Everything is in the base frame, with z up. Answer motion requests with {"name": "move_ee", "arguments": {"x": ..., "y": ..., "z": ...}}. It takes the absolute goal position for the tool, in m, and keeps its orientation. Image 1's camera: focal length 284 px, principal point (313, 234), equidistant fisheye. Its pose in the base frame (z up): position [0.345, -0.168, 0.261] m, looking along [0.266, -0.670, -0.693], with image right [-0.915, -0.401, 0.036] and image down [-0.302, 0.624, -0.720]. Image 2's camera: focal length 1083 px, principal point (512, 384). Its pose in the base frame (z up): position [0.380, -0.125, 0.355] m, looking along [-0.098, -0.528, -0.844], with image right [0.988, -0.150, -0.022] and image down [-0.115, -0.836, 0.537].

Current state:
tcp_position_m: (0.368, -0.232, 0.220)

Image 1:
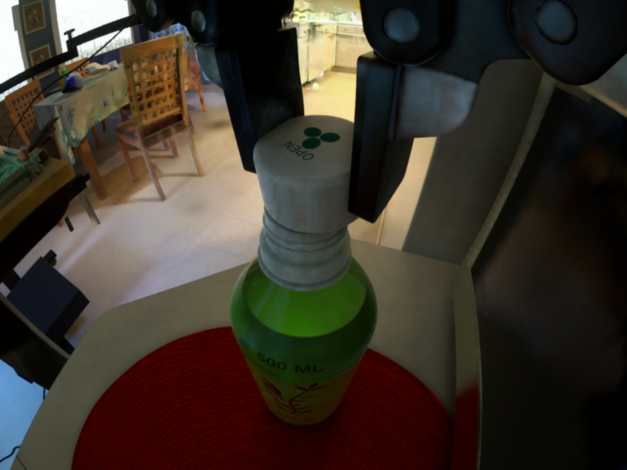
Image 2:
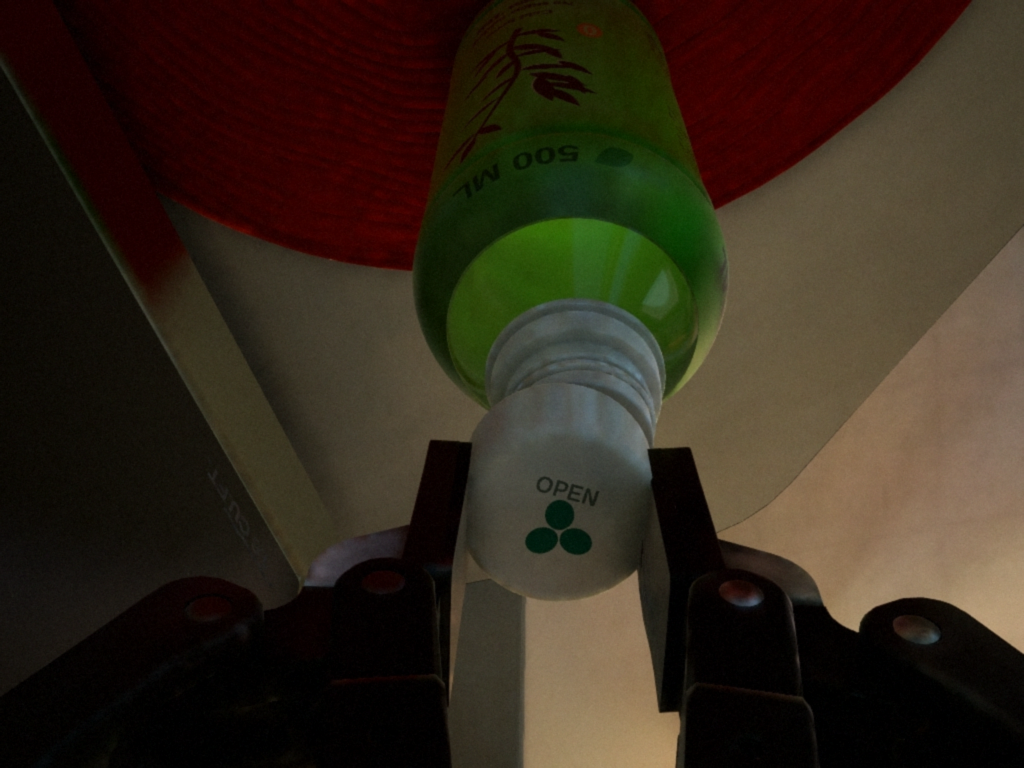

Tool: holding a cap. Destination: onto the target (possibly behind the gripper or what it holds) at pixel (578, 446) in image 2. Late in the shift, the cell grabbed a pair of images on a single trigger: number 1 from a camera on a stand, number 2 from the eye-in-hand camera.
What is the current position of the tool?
(0.368, -0.232, 0.220)
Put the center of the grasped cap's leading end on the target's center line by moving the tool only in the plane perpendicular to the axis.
{"name": "move_ee", "arguments": {"x": 0.371, "y": -0.232, "z": 0.220}}
